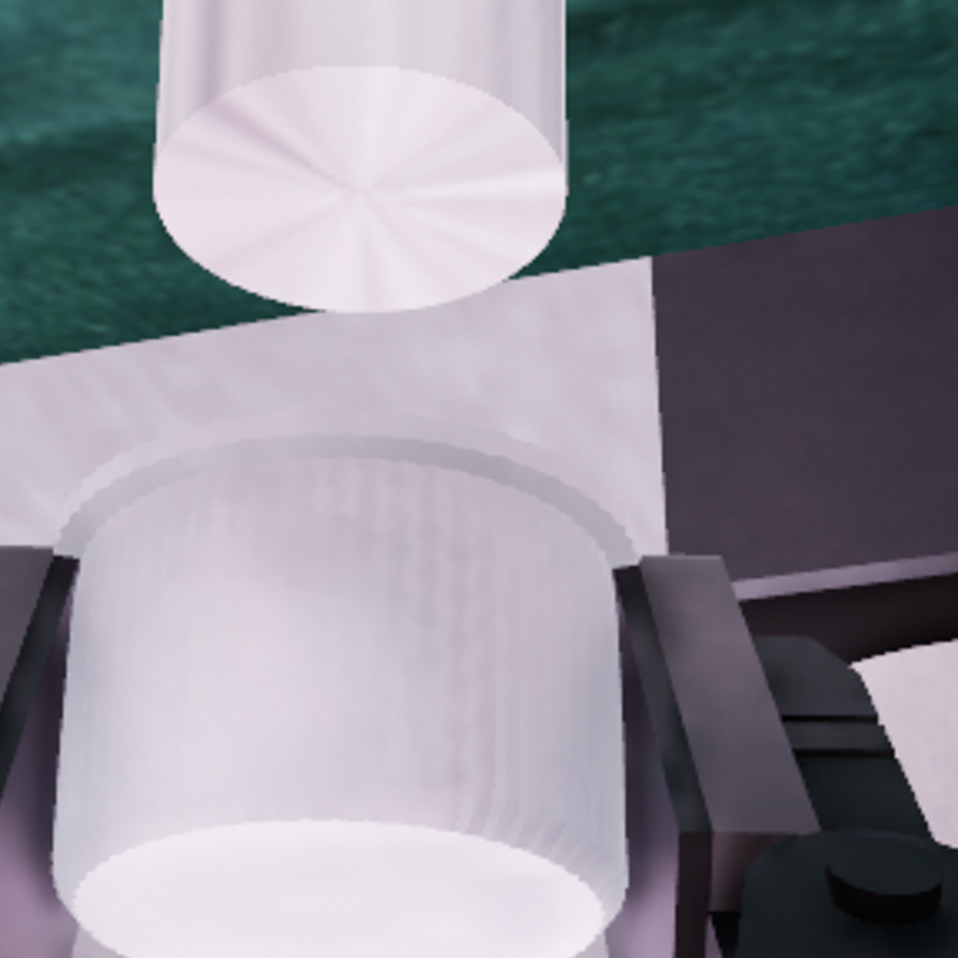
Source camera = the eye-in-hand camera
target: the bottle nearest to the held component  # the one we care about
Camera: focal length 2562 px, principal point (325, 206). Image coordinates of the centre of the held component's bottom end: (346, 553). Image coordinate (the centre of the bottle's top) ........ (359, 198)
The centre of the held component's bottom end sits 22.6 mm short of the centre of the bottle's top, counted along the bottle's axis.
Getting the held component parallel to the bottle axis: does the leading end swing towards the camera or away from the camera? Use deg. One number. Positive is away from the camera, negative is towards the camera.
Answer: 1.4
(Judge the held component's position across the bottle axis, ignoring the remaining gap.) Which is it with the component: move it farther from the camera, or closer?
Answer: Move it closer to the camera, 5 mm.
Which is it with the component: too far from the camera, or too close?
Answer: Too far from the camera, 5 mm.
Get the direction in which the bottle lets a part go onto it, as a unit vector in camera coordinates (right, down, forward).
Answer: [0.03, -0.81, 0.58]
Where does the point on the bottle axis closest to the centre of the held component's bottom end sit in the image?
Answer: (352, 514)
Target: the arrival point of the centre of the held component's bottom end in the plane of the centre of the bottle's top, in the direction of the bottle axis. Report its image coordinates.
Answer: (354, 242)
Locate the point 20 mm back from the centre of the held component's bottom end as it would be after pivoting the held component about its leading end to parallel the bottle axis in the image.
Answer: (338, 877)
